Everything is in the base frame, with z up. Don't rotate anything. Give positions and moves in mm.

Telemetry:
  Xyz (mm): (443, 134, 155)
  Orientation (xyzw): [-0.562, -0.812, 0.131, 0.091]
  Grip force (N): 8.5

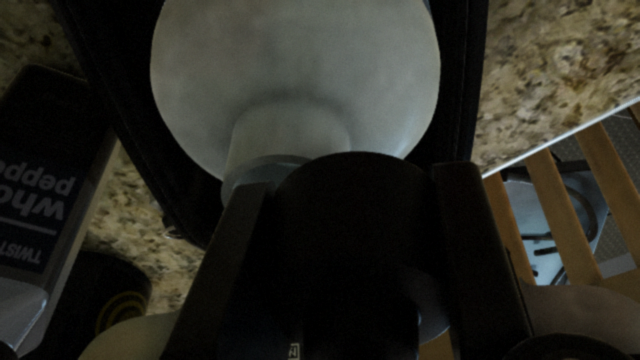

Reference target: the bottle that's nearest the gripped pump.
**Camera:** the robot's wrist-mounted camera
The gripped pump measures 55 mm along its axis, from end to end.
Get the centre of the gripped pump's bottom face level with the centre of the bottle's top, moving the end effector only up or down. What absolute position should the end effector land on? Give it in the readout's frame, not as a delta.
(443, 134, 148)
